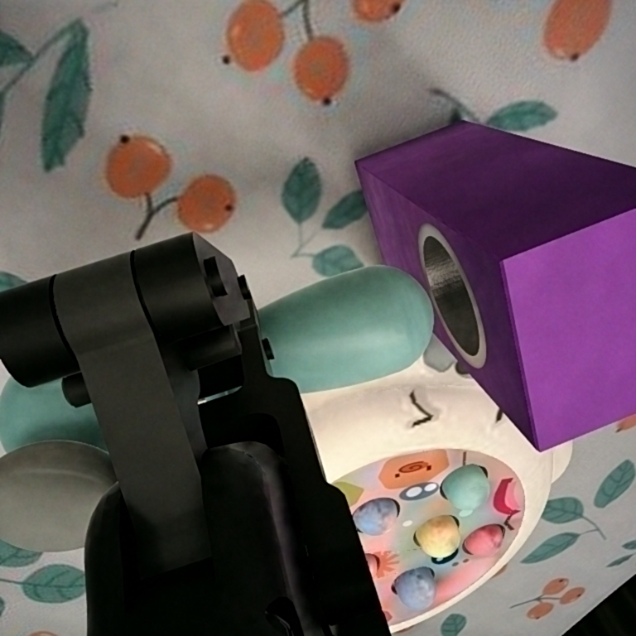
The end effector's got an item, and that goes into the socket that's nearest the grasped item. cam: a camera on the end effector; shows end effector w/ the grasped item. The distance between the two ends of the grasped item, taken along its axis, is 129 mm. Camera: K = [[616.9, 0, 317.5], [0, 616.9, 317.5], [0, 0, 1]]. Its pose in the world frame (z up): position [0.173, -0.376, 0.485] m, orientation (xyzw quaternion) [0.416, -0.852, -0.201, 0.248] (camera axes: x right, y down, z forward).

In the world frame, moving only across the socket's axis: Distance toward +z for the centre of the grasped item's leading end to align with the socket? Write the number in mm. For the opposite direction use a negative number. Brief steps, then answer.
Move toward the bottom of the picture ≈ -0.2 mm, along [-0.73, 0.23, 0.64]
Move away from the viewer ≈ 2.1 mm, along [-0.61, 0.19, -0.77]
z: -0.2 × 0.64 + 2.1 × -0.77 = -1.7 mm
Answer: -1.7
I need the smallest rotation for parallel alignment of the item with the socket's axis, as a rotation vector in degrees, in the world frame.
[3, -1, 3]
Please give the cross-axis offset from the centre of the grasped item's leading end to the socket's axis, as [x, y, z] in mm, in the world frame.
[-1.1, 0.4, -1.7]
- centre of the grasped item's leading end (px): (430,304)
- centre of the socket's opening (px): (449,296)
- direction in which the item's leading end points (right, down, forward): [0.96, -0.29, 0.04]
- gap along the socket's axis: 6.9 mm
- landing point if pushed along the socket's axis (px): (451,296)
